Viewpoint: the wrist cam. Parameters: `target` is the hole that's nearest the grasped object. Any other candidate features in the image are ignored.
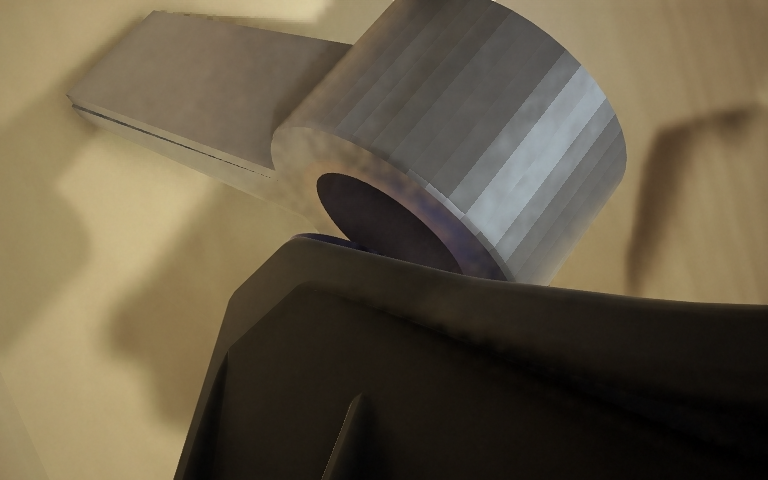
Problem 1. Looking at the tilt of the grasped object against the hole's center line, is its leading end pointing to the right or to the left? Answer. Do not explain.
left
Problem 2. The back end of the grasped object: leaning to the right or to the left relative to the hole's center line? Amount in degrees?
15° right
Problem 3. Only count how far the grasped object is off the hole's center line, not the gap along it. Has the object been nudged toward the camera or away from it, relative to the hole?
Away from it
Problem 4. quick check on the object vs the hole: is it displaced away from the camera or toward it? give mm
away from the camera, 2.8 mm
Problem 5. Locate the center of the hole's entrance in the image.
(389, 238)
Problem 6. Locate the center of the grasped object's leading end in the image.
(361, 273)
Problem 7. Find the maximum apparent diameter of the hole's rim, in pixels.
184
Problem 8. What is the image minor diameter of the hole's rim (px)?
62
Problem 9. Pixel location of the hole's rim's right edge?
(460, 296)
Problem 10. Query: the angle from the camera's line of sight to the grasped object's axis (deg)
72
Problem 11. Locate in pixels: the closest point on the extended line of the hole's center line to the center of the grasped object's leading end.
(365, 267)
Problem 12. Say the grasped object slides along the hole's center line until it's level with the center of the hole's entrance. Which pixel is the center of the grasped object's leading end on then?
(384, 244)
